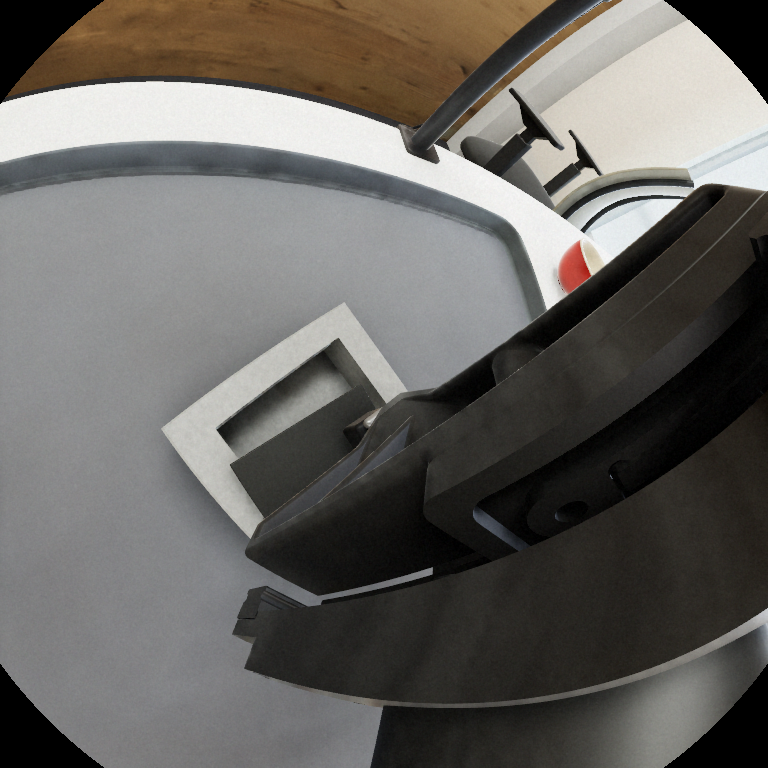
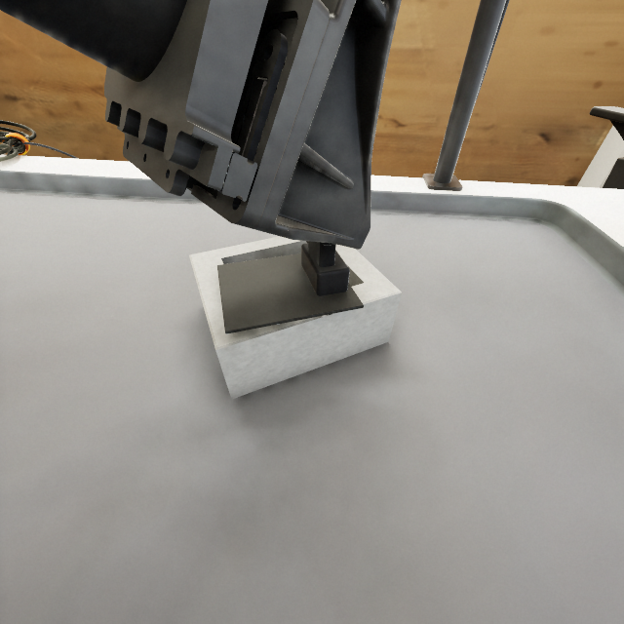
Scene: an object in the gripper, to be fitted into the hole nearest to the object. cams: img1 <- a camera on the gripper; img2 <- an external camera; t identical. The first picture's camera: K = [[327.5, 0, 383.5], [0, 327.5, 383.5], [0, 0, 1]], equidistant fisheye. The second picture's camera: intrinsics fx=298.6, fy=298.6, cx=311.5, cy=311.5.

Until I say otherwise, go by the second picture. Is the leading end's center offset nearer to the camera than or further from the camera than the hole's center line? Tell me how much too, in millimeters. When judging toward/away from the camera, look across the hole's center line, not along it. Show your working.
The second picture: leading end at (284, 286), hole at (289, 269)
The first picture: leading end at (334, 479), hole at (322, 433)
Let g be the gap along the axis, d the offset away from the second picture's camera, and s the offset to the right in the second picture
s ≈ -3.2 mm
In the second picture it looks -9.2 mm out along the axis: 0.83 g + 0.56 d + 0.01 s = -9.2
In the first picture it looks 21.0 mm across the axis (down is positive): -0.99 d - 0.16 s = 21.0
Solving: g = 2.9 mm, d = -20.7 mm
Answer: 20.7 mm nearer

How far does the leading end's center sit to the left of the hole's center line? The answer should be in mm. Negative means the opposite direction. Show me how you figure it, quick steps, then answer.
Leading end at (284, 286), hole at (289, 269)
Gap along the axis ≈ 3.2 mm
Pushed straight in, it lands at (285, 290)
Its miss has a component of 5.2 px to the left
Scale that way ≈ 1.66 px/mm
Offset = 5.2 / 1.66 = 3.1 mm
Answer: 3.1

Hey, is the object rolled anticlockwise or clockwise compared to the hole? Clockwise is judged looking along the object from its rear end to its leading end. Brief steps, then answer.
Across its leading end, its midline runs from (221, 296) to (342, 276)
Matched to the hole, that would run from (222, 301) to (339, 272)
So it's rolled about 8° clockwise
Answer: clockwise

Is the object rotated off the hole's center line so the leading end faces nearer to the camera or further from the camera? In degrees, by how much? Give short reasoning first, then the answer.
If it were straight, the object would be seen about 53° from end-on
It's seen about 54° from end-on
Its rear end leans 54 - 53 = 1° further from the camera, so its leading end points nearer to the camera
Answer: 1 deg nearer

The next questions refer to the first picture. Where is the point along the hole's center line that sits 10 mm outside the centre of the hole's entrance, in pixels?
(330, 431)

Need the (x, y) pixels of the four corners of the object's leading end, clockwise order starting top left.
(229, 464), (359, 384), (419, 485), (310, 578)

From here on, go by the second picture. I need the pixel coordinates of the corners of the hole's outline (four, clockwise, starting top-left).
(221, 258), (320, 236), (364, 282), (245, 316)

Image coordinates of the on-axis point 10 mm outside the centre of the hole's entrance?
(288, 256)

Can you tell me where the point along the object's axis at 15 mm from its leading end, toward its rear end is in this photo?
(283, 263)

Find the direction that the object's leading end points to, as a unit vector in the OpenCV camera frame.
[-0.02, 0.75, 0.66]

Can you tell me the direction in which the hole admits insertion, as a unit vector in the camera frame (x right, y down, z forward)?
[-0.01, 0.74, 0.68]

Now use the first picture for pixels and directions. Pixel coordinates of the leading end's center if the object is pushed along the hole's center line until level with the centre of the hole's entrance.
(332, 478)
